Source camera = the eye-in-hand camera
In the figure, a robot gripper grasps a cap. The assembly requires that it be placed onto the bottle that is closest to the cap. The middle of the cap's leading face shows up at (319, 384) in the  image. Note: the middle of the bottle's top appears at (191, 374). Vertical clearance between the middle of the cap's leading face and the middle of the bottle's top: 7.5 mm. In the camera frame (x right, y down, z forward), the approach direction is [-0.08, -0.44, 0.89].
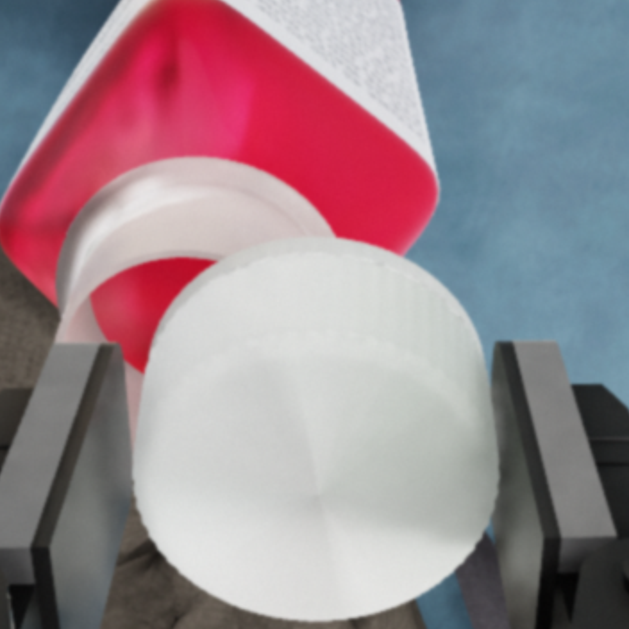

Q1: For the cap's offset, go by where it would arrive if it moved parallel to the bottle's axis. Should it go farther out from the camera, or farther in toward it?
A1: Farther out from the camera, 5 mm.

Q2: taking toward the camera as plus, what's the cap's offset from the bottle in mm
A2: +5 mm

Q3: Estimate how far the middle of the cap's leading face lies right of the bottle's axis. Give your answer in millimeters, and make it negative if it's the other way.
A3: 16

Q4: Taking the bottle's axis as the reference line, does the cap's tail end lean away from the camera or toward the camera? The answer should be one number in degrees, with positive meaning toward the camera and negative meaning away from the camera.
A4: -3.8

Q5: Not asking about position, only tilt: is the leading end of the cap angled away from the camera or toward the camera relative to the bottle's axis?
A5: Toward

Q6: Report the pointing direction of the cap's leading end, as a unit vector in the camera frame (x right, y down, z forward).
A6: [-0.08, -0.50, 0.86]

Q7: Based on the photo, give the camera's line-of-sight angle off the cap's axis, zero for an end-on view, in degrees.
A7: 35.3

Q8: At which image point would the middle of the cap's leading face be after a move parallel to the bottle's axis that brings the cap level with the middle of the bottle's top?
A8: (319, 353)
